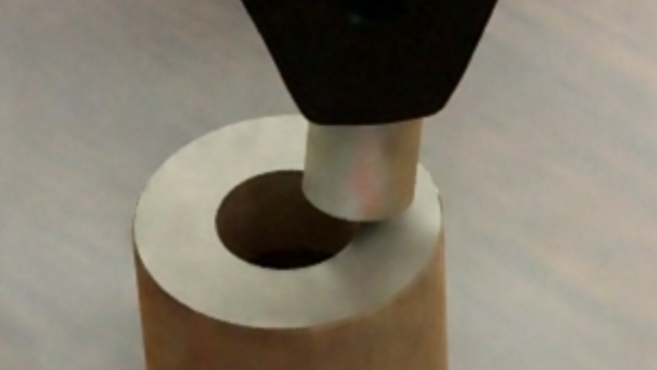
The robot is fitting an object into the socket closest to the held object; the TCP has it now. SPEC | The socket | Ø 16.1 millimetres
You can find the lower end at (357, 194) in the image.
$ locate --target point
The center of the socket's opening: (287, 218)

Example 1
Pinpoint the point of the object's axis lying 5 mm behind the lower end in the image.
(362, 155)
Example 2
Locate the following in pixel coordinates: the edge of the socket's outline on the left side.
(214, 223)
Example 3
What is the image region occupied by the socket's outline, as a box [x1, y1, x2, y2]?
[215, 169, 359, 269]
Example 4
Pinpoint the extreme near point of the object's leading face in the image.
(361, 224)
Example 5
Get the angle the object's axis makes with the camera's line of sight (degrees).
59°
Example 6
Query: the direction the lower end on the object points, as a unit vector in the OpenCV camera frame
[-0.10, 0.83, 0.55]
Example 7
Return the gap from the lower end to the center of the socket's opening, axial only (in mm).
3 mm
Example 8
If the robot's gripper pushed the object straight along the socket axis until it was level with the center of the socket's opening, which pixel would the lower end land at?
(359, 216)
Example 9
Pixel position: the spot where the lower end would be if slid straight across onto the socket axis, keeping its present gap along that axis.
(285, 197)
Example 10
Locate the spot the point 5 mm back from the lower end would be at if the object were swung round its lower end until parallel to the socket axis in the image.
(356, 161)
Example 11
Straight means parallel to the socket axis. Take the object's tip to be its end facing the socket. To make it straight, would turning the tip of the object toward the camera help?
No
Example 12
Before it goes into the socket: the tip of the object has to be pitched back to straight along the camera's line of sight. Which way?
Away from the lens
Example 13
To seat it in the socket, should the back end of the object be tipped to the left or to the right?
left
